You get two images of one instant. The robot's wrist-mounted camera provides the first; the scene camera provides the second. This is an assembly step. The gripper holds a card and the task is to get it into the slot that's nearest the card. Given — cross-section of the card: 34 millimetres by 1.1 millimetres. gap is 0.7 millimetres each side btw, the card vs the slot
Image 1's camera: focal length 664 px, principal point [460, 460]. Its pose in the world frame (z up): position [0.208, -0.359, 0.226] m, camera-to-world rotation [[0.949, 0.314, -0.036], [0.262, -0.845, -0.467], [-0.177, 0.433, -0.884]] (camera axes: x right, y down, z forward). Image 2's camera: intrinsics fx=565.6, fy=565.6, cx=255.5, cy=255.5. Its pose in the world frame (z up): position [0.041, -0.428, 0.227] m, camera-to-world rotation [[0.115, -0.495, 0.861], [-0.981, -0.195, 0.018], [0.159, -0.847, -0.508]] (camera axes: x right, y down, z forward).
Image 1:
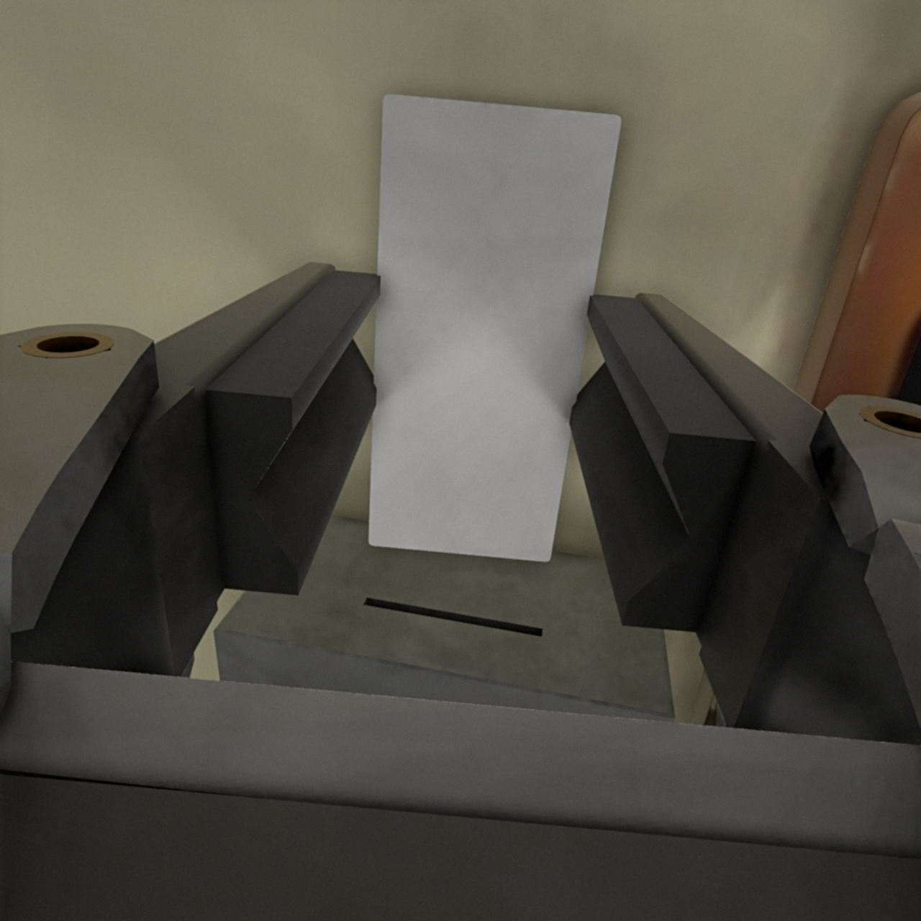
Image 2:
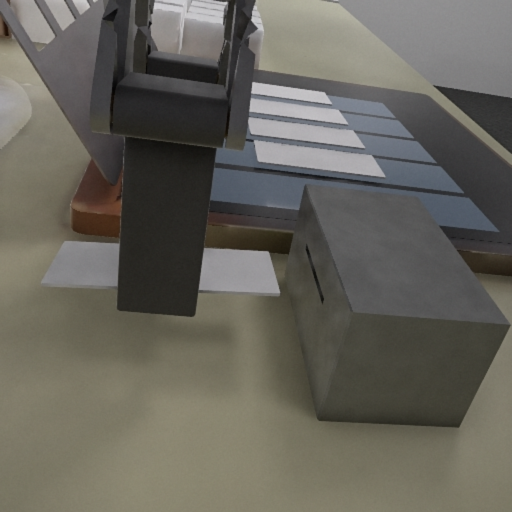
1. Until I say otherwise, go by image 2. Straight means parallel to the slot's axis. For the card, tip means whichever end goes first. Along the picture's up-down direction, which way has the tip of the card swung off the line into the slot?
Upward
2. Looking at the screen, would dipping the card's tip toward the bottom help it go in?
Yes
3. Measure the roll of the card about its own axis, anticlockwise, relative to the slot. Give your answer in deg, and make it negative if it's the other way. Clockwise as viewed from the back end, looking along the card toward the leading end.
8
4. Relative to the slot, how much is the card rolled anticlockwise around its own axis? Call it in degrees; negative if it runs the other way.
8
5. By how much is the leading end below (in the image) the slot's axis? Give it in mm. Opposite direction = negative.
1.4
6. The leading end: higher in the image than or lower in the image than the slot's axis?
Lower
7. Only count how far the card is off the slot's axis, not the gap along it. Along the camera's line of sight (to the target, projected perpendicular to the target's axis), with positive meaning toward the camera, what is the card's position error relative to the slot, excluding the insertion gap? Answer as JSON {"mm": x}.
{"mm": -1.1}
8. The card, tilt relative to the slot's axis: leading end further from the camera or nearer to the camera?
Nearer
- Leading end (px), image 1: [459, 552]
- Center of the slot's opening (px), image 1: [452, 616]
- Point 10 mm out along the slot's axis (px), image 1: [455, 574]
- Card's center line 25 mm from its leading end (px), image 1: [471, 427]
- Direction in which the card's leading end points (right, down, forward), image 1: [-0.08, 0.91, 0.40]
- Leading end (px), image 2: [274, 272]
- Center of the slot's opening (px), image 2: [314, 271]
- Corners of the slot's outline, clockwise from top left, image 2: [306, 242], [324, 299], [322, 305], [305, 248]
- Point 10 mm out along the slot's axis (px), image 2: [286, 269]
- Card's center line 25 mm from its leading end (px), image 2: [202, 268]
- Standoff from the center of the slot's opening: 14.0 mm
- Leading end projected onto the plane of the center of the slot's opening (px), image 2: [312, 275]
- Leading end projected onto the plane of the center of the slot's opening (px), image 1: [454, 610]
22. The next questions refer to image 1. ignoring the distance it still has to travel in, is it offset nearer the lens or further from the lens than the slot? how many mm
further from the lens, 1.7 mm
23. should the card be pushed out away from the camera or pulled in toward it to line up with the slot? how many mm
pulled in toward the camera, 1.7 mm
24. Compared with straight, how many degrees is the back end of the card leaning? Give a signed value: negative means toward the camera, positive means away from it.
+3°
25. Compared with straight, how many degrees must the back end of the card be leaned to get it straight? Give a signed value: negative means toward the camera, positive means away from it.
-3°
